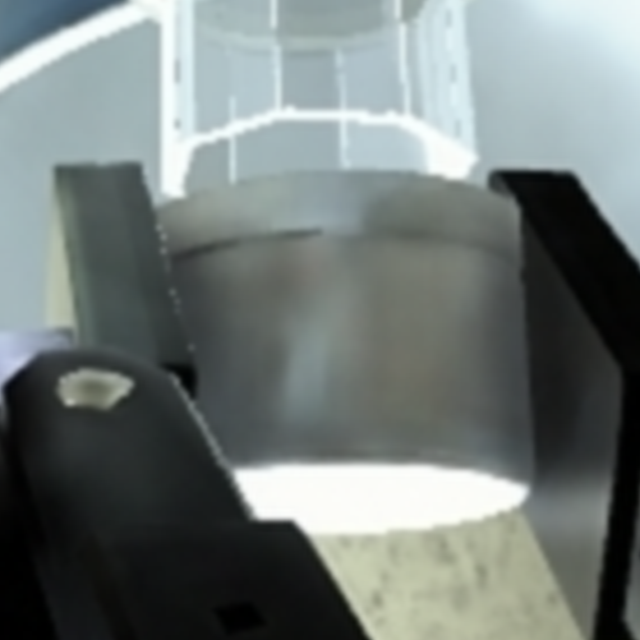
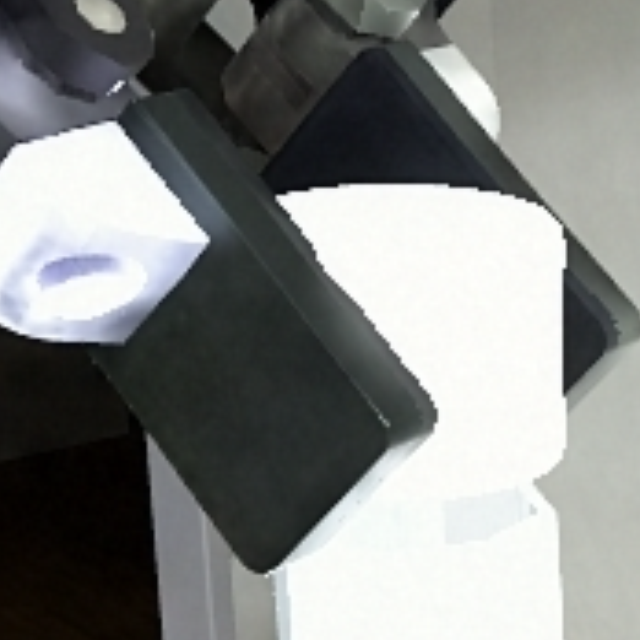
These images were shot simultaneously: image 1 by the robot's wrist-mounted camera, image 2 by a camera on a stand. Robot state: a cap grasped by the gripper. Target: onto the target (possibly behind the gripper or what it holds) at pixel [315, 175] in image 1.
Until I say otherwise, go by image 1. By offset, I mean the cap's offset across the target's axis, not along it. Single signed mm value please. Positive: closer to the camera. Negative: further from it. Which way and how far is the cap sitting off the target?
1.9
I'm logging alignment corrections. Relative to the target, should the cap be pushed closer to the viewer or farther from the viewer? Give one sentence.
It should be pushed farther from the viewer.
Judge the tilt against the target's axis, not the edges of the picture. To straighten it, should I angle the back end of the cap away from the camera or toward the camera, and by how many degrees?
Toward the camera, 4.0 degrees
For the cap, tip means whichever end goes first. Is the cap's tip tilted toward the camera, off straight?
Yes.
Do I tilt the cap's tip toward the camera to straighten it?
No.
